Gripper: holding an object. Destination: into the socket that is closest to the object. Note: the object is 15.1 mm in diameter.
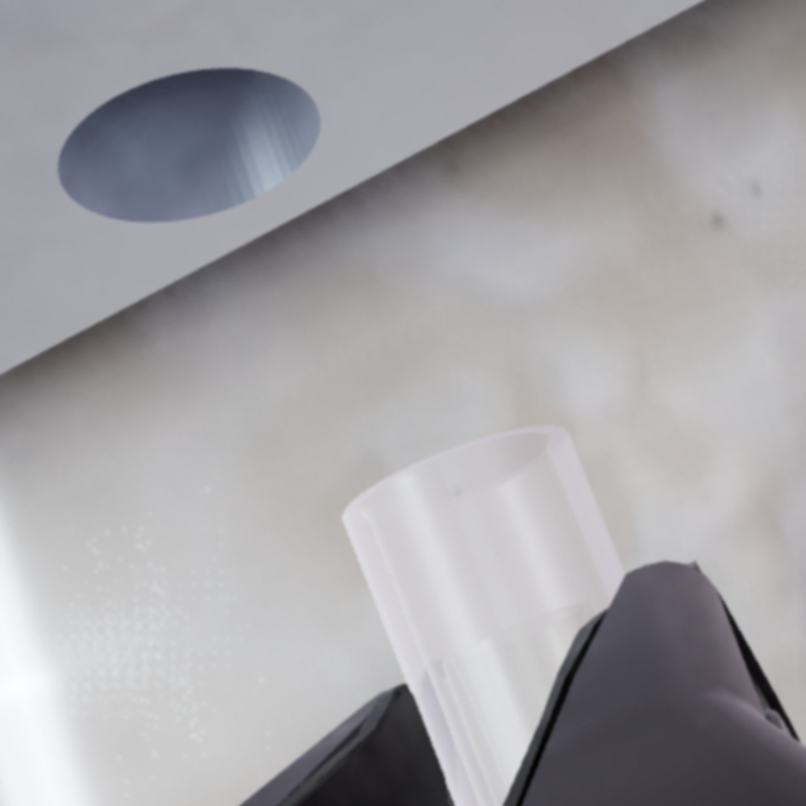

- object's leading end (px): (456, 475)
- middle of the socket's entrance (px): (193, 150)
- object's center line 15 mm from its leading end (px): (543, 699)
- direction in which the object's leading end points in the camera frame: [-0.37, -0.91, 0.16]
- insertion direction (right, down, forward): [-0.35, -0.91, 0.23]
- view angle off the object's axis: 78°
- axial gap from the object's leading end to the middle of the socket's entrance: 25.3 mm
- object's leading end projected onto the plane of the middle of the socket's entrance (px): (331, 135)
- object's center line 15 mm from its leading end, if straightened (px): (538, 699)
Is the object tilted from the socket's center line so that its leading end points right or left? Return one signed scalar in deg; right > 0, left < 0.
-1
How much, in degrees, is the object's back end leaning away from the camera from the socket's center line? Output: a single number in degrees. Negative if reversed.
4
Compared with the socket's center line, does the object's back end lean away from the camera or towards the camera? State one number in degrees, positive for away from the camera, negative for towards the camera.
4
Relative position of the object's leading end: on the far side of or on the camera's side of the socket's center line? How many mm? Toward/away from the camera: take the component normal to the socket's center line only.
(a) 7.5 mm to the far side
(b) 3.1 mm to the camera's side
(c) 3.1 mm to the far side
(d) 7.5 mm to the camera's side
c
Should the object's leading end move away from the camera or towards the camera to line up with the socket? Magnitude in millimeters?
towards, 3.1 mm
